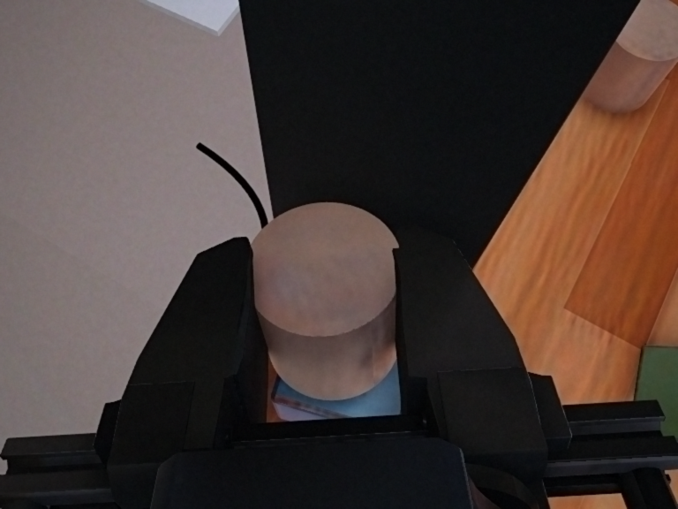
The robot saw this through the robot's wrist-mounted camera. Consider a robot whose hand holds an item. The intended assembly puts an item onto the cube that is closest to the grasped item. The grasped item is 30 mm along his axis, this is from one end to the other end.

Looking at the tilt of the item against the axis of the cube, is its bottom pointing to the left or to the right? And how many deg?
5 degrees right

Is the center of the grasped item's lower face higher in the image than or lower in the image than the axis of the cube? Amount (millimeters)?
2.3 mm higher

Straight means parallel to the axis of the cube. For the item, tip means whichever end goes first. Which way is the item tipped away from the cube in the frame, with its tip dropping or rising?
dropping

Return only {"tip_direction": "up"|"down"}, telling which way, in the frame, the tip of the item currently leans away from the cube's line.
{"tip_direction": "down"}

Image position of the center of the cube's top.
(351, 354)

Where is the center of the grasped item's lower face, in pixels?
(333, 337)

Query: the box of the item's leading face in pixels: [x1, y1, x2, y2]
[268, 281, 400, 400]

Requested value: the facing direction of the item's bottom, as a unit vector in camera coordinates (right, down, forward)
[0.06, 0.56, 0.83]

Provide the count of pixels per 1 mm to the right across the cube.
4.4

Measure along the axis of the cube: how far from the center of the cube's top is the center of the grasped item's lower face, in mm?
Unclear from nearly end-on: roughly 4 to 20 mm. A look from the side would settle it.

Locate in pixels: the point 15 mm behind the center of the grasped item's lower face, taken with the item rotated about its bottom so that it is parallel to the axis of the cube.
(335, 318)

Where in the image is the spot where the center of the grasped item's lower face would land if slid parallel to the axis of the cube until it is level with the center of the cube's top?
(333, 344)
